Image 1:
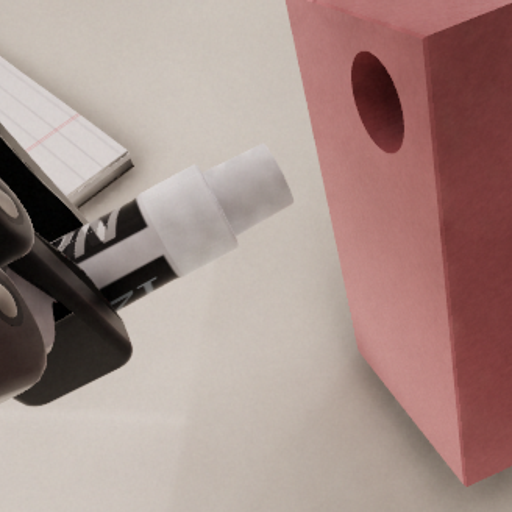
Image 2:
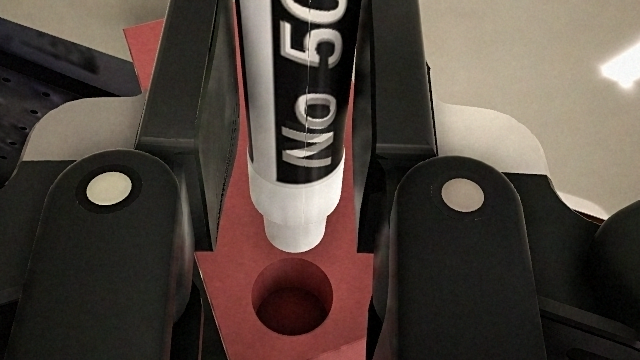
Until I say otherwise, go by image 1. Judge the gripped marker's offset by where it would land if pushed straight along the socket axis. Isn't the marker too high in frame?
No
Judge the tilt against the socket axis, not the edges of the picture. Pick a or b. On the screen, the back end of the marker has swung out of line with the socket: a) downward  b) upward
a
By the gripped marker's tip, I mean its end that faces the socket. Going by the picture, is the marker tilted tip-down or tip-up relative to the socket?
tip-up
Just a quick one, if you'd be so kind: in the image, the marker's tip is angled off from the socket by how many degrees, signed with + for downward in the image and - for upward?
-6.2°
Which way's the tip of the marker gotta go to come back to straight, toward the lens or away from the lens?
Away
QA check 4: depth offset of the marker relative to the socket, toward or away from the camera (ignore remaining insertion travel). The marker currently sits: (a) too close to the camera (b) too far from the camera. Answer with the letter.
b
